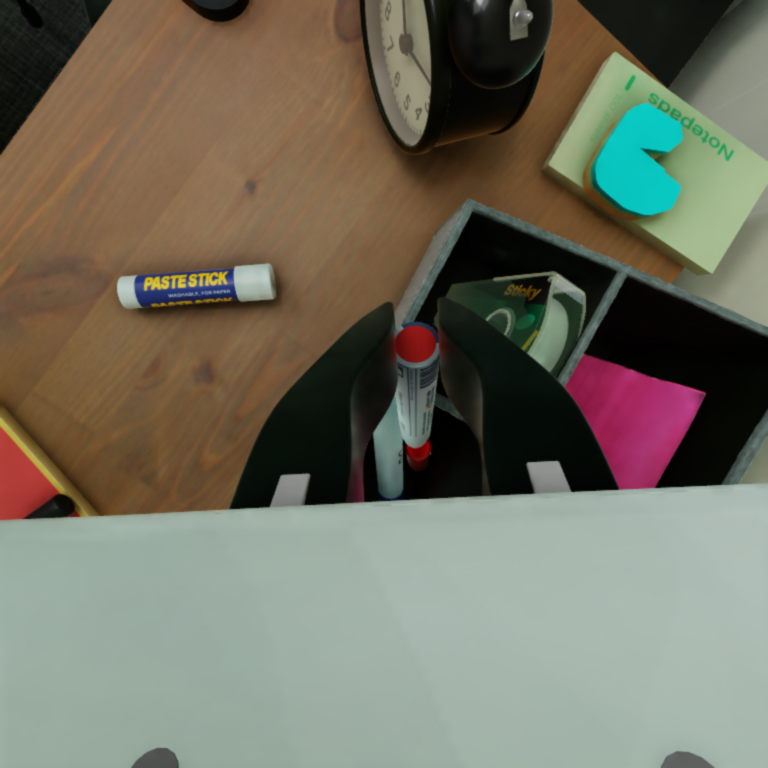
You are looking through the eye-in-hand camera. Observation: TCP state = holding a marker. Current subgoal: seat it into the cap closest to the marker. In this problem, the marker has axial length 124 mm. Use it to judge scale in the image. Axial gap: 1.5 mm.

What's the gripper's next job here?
It's lined up and straight, so push it straight in.
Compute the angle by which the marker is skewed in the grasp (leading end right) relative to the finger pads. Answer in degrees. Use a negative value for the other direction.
-3
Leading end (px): (415, 445)
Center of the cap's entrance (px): (418, 447)
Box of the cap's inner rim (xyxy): [407, 436, 429, 457]
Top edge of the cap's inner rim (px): (417, 436)
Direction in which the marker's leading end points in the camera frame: [0.06, 0.38, 0.92]
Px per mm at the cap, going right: 1.8
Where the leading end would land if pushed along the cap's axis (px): (415, 446)
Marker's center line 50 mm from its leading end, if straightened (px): (414, 418)
